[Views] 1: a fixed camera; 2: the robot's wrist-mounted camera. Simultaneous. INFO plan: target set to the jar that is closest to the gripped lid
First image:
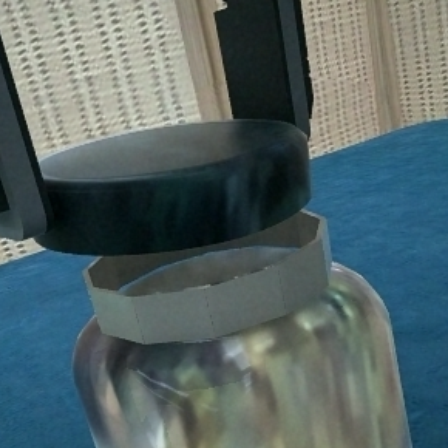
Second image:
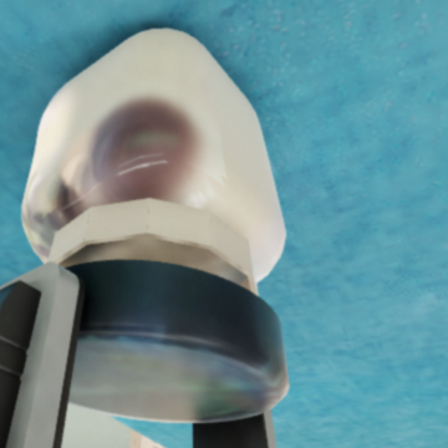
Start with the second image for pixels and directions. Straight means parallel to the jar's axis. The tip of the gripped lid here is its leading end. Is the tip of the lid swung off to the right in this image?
Yes.
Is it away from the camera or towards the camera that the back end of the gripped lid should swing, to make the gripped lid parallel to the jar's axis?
Towards
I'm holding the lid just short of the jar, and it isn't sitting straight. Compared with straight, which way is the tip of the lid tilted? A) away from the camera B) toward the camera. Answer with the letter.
B
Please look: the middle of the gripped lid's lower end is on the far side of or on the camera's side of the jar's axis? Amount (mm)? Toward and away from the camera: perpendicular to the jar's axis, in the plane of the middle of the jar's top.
5 mm to the camera's side
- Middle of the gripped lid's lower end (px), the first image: [170, 206]
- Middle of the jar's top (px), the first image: [202, 244]
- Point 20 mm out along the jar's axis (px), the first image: [183, 164]
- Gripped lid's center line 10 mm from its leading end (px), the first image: [163, 165]
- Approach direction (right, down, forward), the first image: [0.22, 0.90, 0.37]
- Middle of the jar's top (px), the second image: [149, 301]
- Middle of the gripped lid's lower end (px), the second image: [146, 329]
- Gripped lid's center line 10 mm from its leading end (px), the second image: [141, 369]
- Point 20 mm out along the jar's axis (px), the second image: [145, 373]
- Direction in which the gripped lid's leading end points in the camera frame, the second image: [0.11, -0.75, 0.65]
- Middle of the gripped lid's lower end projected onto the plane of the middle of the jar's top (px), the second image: [148, 291]
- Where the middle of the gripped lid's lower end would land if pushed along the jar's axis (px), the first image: [181, 249]
